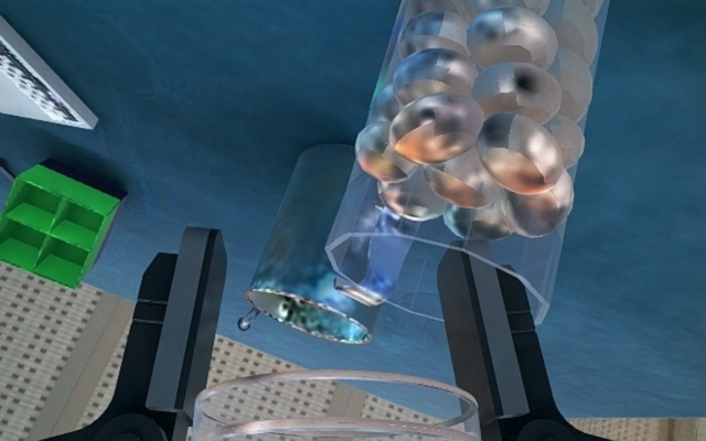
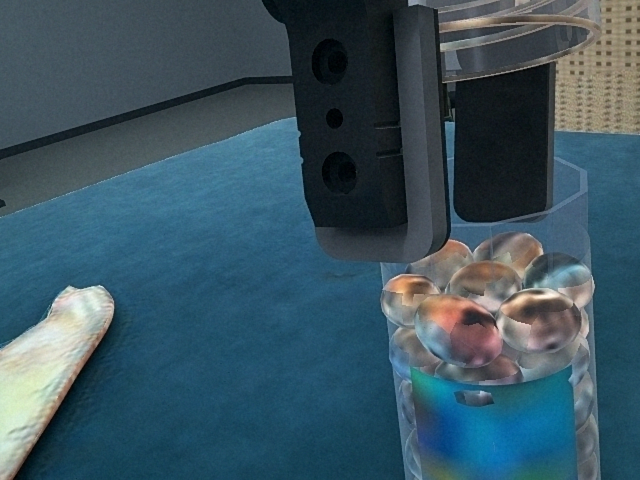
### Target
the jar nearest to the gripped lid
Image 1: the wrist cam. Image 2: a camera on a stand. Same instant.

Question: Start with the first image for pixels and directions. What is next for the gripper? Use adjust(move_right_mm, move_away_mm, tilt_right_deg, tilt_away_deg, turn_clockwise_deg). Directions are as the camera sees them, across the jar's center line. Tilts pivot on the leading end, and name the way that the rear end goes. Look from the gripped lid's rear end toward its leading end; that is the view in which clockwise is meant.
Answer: adjust(11.5, -0.4, -17, 6, 0)
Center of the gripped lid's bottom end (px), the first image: (336, 406)
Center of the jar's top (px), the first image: (432, 286)
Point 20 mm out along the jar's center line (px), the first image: (406, 376)
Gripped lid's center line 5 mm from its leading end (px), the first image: (336, 432)
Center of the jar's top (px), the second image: (475, 184)
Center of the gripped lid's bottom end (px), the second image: (448, 62)
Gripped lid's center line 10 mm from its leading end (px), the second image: (444, 10)
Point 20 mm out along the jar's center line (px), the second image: (468, 99)
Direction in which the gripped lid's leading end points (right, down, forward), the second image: [0.09, 0.99, 0.09]
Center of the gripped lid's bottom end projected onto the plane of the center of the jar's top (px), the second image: (460, 203)
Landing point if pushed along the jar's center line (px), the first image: (381, 270)
